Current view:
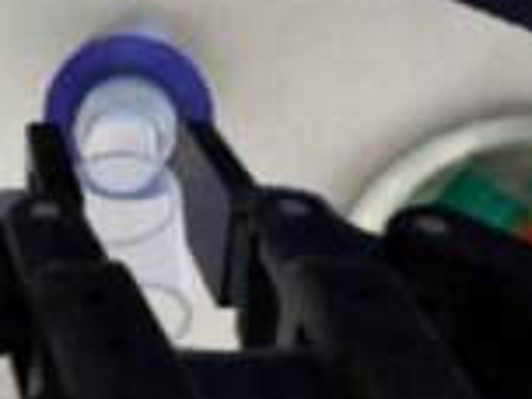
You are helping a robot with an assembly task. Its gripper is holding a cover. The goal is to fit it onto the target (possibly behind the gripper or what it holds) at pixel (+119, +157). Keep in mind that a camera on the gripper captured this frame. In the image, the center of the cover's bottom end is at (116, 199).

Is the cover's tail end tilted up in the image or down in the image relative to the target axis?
down
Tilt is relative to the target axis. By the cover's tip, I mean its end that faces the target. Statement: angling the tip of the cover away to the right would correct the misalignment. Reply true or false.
true
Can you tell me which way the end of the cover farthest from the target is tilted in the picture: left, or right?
Right
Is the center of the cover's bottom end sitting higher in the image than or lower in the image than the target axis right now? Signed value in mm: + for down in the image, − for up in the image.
2.7
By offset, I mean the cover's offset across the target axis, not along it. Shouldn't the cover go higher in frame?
Yes
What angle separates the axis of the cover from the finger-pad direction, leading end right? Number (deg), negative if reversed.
2
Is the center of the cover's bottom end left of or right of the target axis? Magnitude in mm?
right, 0.4 mm
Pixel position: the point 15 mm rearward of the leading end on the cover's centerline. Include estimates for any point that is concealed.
(126, 252)
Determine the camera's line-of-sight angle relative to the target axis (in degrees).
13°
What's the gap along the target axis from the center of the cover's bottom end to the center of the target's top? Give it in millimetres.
Unclear from nearly end-on: about 16 to 37 mm. A look from the side would settle it.
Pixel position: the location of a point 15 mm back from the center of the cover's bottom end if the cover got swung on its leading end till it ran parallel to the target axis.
(112, 220)
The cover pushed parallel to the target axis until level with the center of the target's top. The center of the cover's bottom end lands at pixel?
(121, 168)
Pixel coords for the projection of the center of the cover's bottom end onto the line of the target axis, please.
(114, 186)
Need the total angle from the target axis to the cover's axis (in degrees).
29°
